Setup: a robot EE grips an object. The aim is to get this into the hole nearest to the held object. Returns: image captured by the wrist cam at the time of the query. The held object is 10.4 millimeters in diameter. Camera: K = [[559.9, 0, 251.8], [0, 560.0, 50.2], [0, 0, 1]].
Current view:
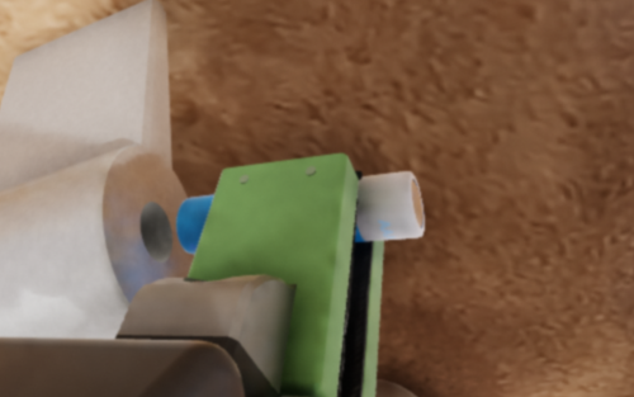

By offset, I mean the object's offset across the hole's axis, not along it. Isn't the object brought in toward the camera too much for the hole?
No
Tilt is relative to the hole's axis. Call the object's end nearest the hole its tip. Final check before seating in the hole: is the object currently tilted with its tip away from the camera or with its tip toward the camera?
It is tilted with its tip 6.0° away from the camera.
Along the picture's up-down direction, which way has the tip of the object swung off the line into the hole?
Upward
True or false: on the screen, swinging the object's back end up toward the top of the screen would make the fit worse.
False
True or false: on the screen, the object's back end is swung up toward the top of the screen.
False
